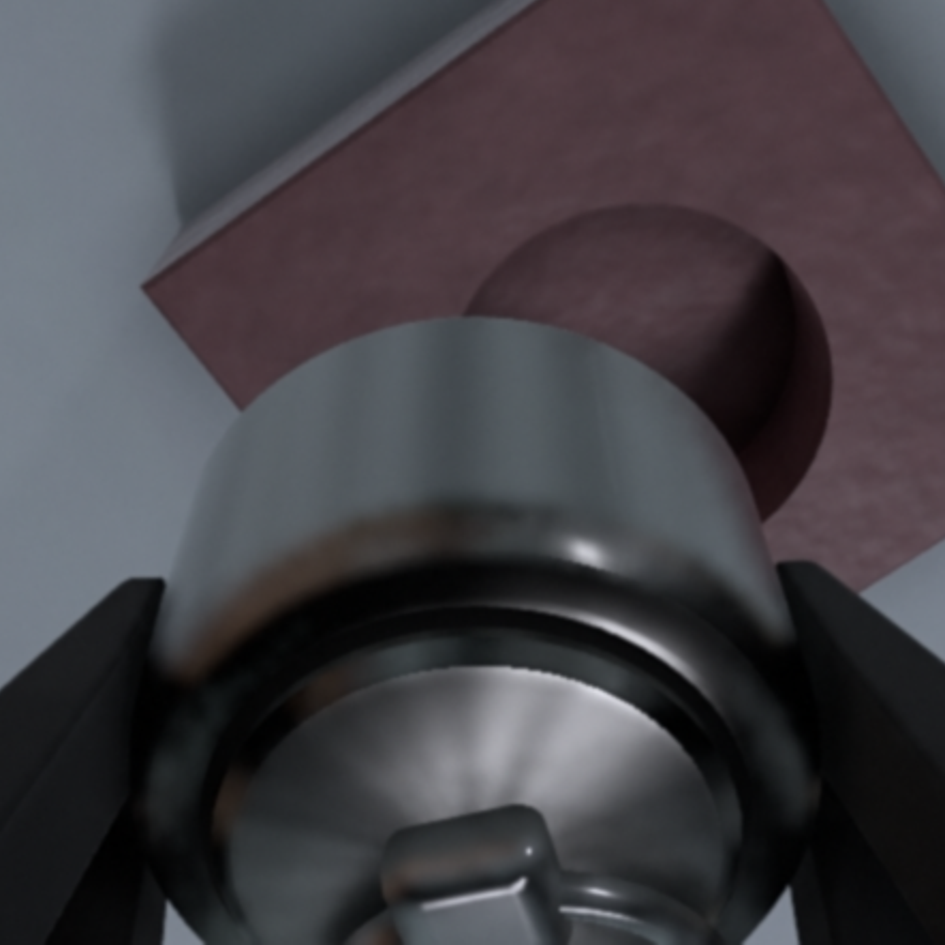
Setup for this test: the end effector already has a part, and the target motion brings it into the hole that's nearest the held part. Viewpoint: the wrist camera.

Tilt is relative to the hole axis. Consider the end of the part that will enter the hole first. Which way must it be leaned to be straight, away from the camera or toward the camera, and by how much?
Away from the camera, 9°
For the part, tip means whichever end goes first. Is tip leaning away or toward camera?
toward
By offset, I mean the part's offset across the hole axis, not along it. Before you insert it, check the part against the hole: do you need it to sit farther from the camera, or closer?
Farther
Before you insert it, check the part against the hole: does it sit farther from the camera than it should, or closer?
Closer
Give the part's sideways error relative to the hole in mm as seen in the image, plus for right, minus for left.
-18 mm
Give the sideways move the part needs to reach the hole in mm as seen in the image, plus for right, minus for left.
+18 mm
